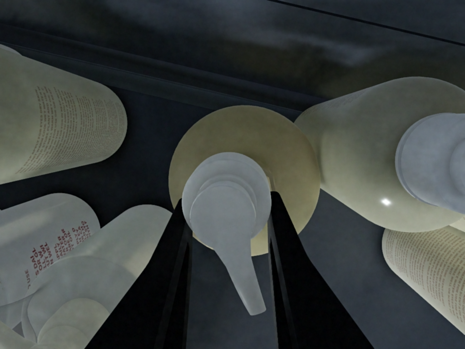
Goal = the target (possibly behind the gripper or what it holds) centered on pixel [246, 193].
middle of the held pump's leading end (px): (229, 192)
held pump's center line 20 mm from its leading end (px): (226, 203)
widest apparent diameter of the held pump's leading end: 81 px
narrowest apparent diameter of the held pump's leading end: 79 px
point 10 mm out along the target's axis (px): (246, 197)
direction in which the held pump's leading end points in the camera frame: [0.04, -0.14, 0.99]
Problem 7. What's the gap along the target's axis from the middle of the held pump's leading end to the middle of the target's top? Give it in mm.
Can't tell exactly from nearly end-on: roughly 5 to 23 mm. A look from the side would help.
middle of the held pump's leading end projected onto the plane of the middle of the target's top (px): (229, 188)
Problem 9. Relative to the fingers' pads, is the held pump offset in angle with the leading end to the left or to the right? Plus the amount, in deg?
1° right
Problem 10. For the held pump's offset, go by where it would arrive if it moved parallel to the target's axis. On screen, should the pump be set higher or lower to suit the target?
lower
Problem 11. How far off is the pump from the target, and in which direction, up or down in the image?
1.7 mm up
